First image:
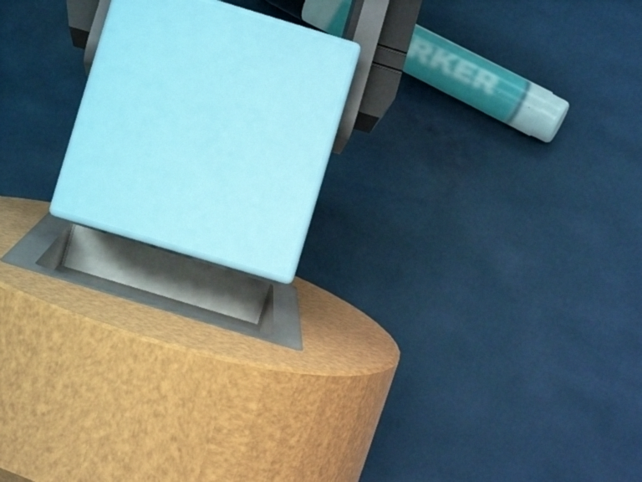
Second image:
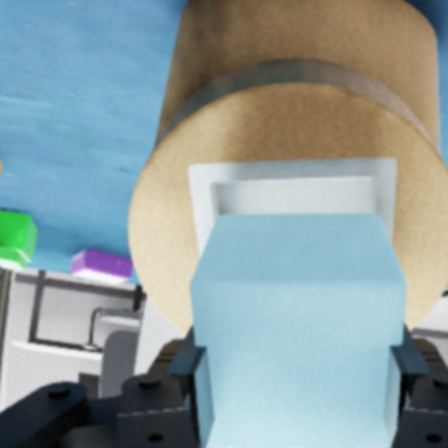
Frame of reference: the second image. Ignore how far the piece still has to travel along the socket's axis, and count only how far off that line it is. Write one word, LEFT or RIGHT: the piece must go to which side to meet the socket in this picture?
LEFT
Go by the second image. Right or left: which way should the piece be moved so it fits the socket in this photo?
left
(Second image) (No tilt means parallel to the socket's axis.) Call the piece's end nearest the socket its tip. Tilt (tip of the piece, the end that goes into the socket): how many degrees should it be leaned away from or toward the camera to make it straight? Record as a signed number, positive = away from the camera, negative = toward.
-10.2°
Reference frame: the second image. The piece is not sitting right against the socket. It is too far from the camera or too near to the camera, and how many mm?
Too far from the camera, by 8.9 mm.
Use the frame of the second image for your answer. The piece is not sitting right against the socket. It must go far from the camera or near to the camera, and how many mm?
Near to the camera, by 8.9 mm.
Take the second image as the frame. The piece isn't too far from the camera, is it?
Yes, it is.
